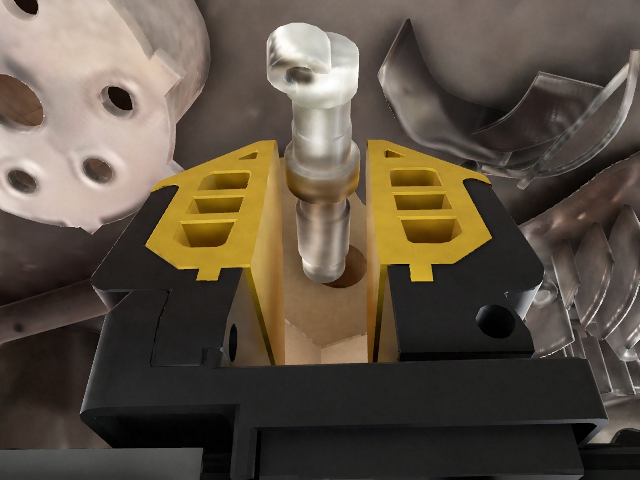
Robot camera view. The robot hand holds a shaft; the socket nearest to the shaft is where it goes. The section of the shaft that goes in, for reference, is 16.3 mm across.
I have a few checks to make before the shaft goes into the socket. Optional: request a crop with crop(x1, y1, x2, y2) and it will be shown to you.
crop(270, 140, 480, 350)
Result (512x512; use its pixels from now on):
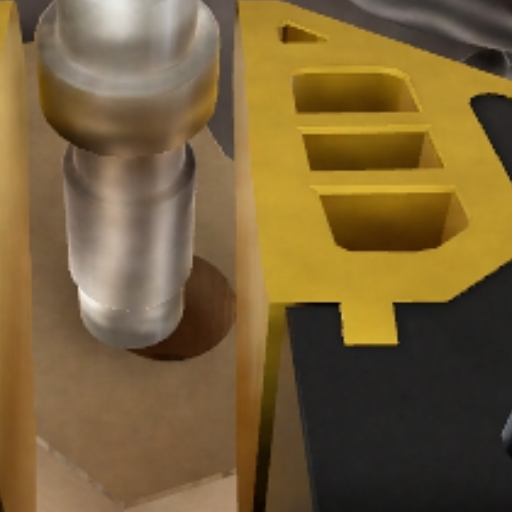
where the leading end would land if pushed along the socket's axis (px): [131, 322]
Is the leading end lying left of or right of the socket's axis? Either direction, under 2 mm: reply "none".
left
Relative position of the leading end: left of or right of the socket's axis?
left
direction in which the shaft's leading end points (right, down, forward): [0.01, 0.64, 0.77]
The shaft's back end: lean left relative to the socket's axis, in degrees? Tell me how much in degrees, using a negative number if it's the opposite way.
0
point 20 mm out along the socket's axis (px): [169, 211]
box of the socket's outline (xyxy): [99, 250, 236, 361]
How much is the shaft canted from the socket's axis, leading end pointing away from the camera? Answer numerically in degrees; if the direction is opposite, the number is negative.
0
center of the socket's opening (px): [167, 304]
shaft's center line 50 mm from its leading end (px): [128, 32]
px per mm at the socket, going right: 7.2
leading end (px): [131, 309]
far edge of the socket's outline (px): [167, 250]
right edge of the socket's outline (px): [236, 304]
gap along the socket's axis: 3.0 mm
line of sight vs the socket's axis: 36°
